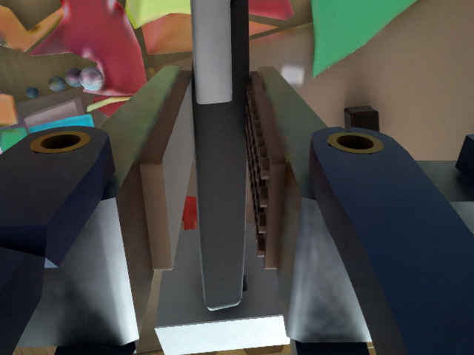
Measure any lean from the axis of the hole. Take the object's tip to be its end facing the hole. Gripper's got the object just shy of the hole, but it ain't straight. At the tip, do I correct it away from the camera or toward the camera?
Toward

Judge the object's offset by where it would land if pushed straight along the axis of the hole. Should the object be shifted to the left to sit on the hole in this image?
No

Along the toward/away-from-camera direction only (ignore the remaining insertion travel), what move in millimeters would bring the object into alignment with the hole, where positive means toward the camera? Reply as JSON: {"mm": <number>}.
{"mm": -9.9}

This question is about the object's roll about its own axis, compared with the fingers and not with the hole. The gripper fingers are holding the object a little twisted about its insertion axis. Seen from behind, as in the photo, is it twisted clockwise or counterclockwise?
Counterclockwise

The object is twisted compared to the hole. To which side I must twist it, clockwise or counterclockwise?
Clockwise

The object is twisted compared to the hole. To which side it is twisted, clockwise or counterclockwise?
Counterclockwise

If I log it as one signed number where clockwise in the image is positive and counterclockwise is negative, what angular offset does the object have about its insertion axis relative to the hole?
-10°

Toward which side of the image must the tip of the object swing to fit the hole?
Right

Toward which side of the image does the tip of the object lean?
Left
